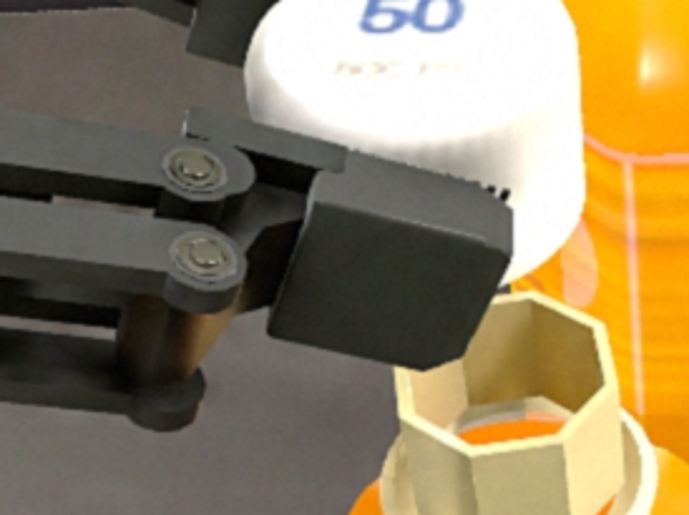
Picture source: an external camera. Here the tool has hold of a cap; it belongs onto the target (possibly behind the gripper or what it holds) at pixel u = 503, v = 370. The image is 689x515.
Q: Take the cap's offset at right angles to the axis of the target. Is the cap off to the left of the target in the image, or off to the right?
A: It's off to the left.
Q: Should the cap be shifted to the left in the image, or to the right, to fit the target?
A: It should be shifted to the right.
